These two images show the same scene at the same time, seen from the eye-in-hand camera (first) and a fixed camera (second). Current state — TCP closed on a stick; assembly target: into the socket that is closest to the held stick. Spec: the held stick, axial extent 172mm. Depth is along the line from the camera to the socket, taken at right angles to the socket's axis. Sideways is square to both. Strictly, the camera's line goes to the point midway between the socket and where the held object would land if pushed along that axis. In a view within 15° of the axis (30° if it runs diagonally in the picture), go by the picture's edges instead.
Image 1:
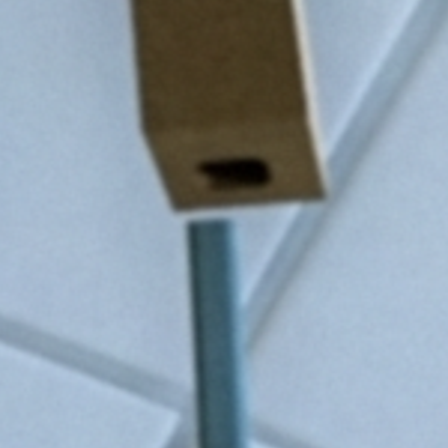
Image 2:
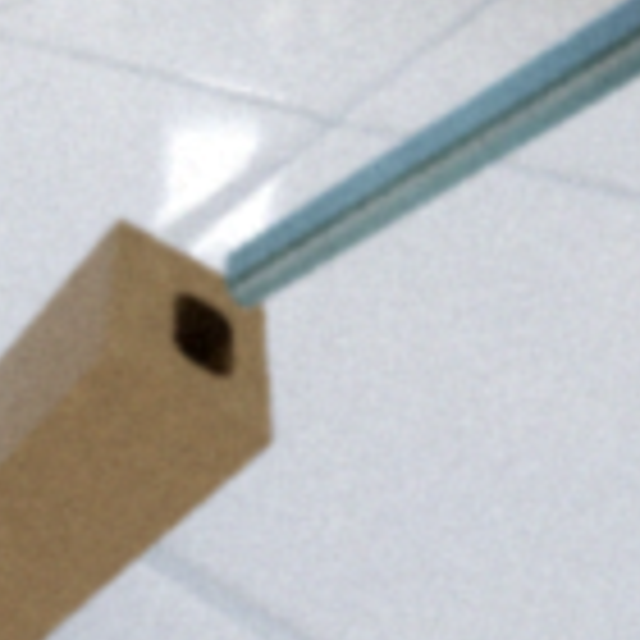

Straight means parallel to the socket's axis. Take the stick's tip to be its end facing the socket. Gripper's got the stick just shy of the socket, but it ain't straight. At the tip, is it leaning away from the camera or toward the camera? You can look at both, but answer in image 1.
Toward

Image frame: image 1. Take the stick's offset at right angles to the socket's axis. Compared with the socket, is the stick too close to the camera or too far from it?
Too close

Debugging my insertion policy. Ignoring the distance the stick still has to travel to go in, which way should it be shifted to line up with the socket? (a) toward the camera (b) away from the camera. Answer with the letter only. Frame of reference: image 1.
b

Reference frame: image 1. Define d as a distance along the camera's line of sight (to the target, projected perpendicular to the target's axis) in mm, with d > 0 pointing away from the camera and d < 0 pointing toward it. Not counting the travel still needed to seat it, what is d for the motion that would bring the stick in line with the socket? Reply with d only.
1.8

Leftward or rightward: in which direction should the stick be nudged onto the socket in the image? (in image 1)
Rightward

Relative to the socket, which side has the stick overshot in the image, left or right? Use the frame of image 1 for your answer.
Left

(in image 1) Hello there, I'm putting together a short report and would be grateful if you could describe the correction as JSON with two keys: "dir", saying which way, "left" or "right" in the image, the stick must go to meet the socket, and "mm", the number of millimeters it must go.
{"dir": "right", "mm": 2.2}
